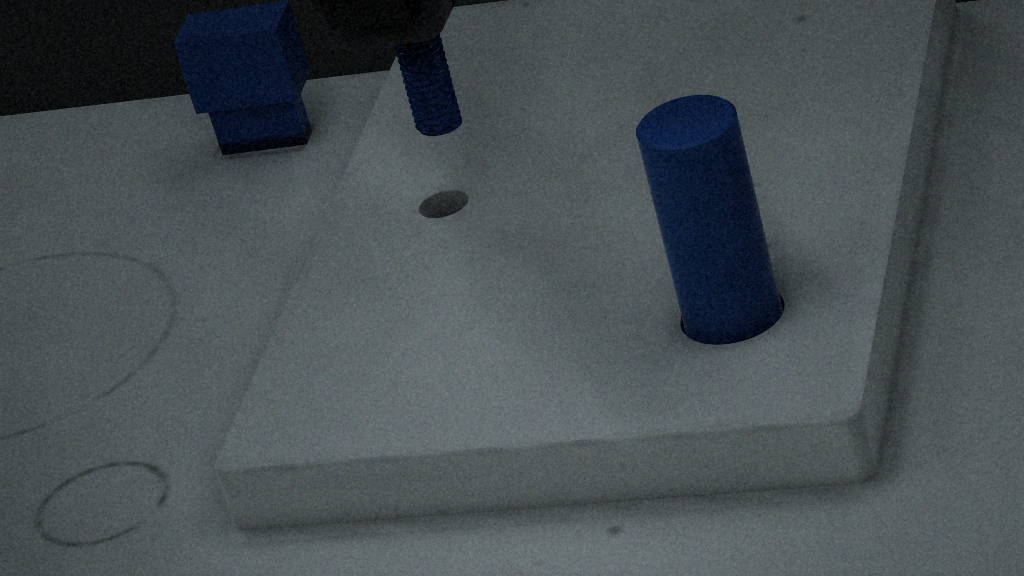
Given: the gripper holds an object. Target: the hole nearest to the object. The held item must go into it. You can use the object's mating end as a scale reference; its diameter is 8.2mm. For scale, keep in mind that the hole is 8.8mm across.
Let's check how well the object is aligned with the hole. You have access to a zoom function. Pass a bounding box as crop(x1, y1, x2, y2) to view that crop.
crop(340, 0, 610, 270)
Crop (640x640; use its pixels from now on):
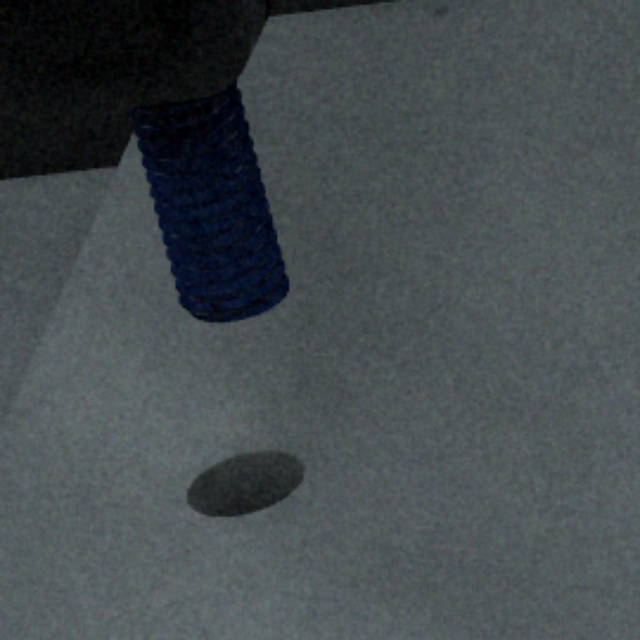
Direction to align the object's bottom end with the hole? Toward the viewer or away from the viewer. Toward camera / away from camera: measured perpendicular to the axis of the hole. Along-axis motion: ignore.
Away
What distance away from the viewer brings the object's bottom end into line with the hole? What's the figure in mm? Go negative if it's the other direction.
6.4
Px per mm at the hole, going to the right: 13.4
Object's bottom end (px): x=235, y=296
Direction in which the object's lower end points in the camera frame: [0.23, 0.83, 0.51]
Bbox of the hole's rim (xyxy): [187, 450, 303, 515]
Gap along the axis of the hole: 18.5 mm
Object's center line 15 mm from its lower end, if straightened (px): x=183, y=117
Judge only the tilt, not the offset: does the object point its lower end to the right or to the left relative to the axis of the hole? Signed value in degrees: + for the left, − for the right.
1
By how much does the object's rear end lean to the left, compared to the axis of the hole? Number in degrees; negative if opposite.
-1
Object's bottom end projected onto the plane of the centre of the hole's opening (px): x=298, y=510
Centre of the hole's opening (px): x=245, y=482
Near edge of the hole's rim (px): x=253, y=510
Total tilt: 1°
